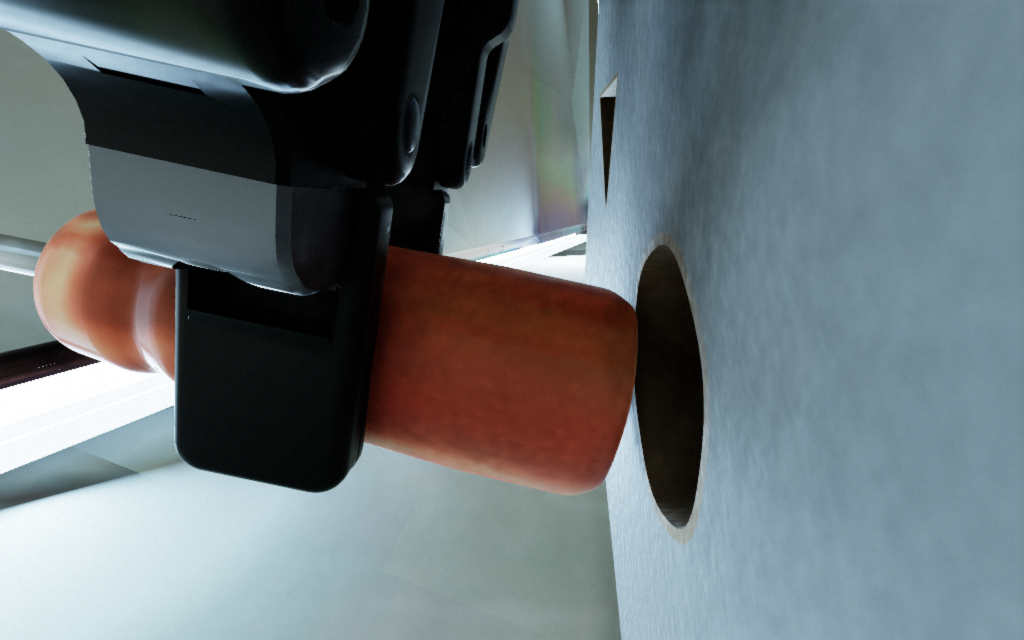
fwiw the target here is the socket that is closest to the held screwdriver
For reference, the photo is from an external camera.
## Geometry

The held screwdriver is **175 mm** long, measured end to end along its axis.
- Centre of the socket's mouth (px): (658, 380)
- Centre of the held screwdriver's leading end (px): (612, 394)
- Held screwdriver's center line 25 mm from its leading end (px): (460, 360)
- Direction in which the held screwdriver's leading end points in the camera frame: [0.98, 0.22, -0.03]
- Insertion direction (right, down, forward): [1.00, -0.03, -0.08]
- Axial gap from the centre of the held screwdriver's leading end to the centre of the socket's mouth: 4.7 mm
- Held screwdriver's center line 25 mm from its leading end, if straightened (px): (457, 396)
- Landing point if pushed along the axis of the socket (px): (642, 394)
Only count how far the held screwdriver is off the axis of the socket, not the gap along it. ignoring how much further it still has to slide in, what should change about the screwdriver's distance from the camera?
make it closer
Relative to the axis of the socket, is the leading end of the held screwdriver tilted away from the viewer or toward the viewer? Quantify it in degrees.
5 degrees away
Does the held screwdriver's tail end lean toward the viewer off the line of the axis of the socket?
Yes
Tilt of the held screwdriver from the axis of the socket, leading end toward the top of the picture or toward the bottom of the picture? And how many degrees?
14 degrees down
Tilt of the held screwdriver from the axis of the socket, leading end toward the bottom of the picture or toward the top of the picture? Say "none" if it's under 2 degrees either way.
Down
